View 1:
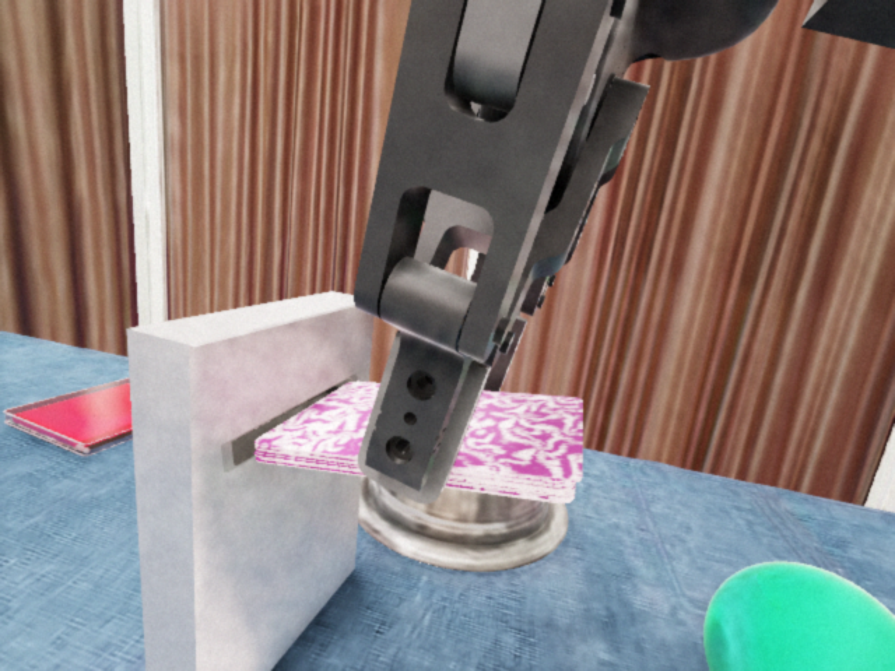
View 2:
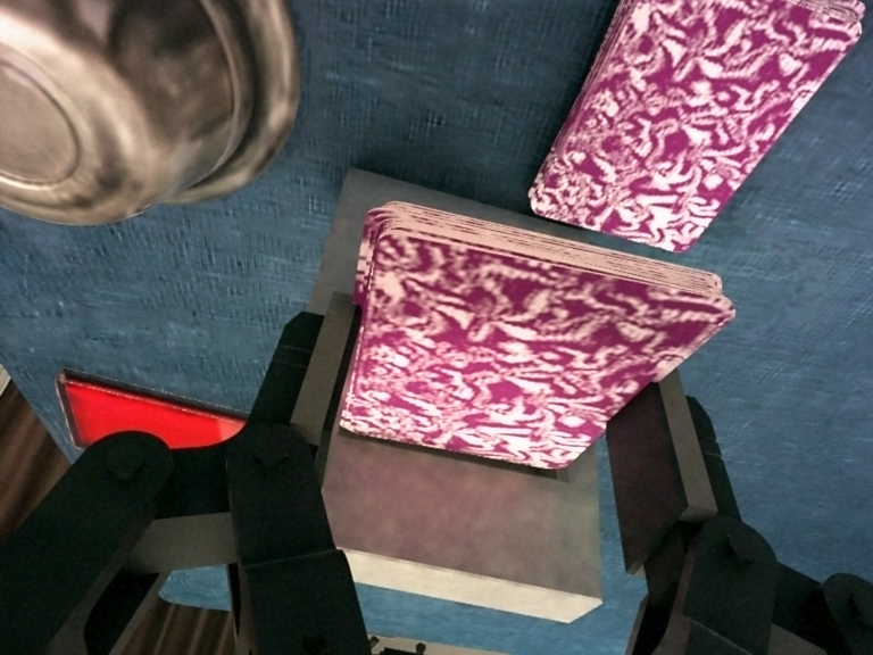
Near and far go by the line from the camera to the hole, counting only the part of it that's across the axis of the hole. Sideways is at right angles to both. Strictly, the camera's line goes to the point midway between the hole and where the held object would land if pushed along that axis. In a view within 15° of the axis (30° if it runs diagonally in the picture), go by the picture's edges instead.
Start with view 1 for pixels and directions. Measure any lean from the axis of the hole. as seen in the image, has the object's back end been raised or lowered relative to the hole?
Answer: it's been raised.
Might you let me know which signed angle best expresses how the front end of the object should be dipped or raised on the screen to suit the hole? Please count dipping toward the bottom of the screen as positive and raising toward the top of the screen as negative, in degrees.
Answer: -9°
